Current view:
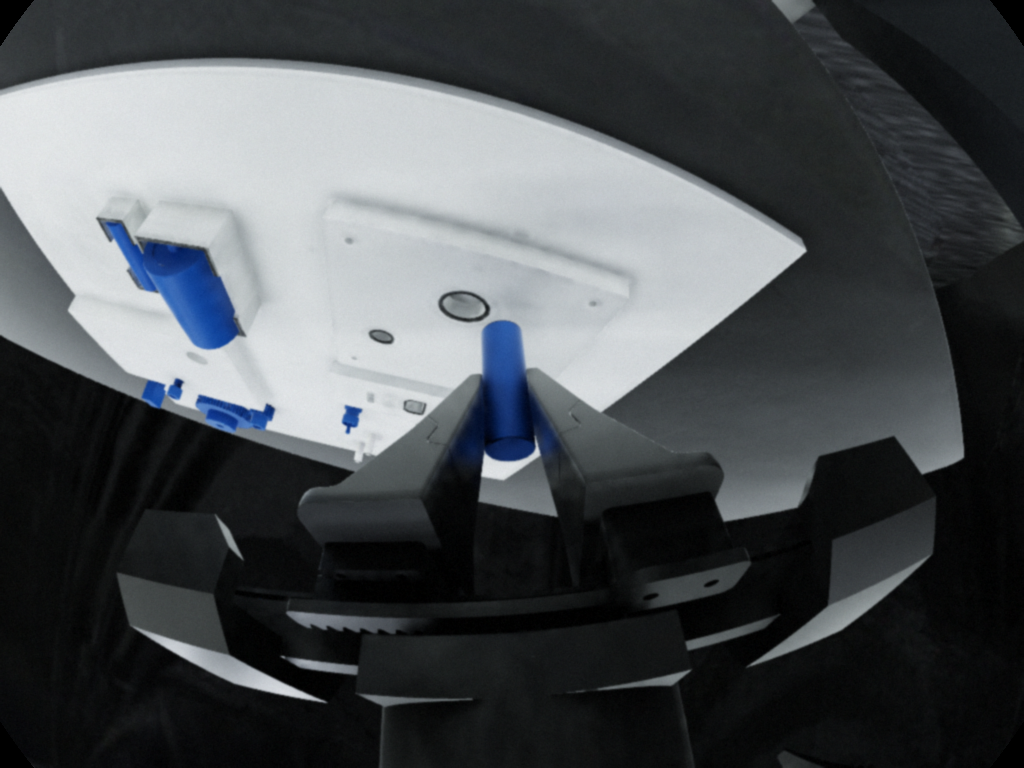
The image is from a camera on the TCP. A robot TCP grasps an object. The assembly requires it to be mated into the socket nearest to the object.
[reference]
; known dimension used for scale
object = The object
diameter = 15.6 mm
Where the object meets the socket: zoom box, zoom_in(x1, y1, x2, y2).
zoom_in(370, 270, 640, 540)
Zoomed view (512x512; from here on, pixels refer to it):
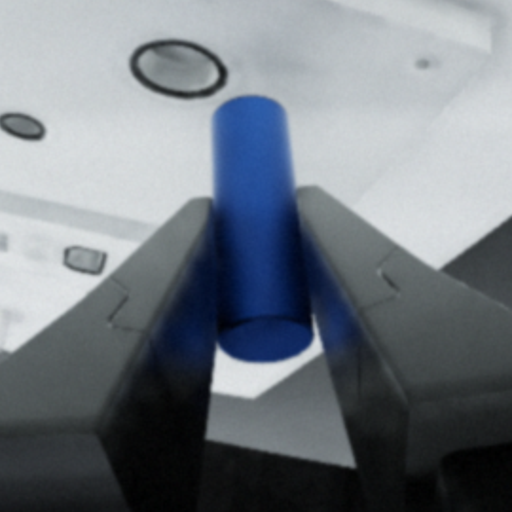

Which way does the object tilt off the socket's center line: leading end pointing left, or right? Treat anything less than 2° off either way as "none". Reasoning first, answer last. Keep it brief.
Leading end at (249, 122)
30 mm back along its center line: (258, 245)
If it were straight, that would be at (231, 261)
The difference has a component of 22.9 px right
At about 5.65 px/mm, that's 22.9 / 5.65 = 4.1 mm
Its tail end leans asin(4.1 / 30) = 8° that way, so its leading end points left
Answer: Left

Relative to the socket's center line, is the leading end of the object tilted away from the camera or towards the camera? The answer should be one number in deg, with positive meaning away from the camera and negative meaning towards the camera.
13

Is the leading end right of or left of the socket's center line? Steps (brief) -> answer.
Leading end at (249, 122), socket at (177, 70)
Gap along the axis ≈ 10.9 mm
Pushed straight in, it lands at (255, 77)
Its miss has a component of 77.7 px right
Scale that way ≈ 4.88 px/mm
Offset = 77.7 / 4.88 = 15.9 mm
Answer: Right

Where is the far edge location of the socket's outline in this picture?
(175, 93)

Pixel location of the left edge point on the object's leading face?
(210, 119)

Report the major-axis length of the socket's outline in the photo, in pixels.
82

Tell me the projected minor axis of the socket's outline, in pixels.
47

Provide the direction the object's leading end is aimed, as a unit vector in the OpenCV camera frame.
[-0.07, -0.79, 0.61]

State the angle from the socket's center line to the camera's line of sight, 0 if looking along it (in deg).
55
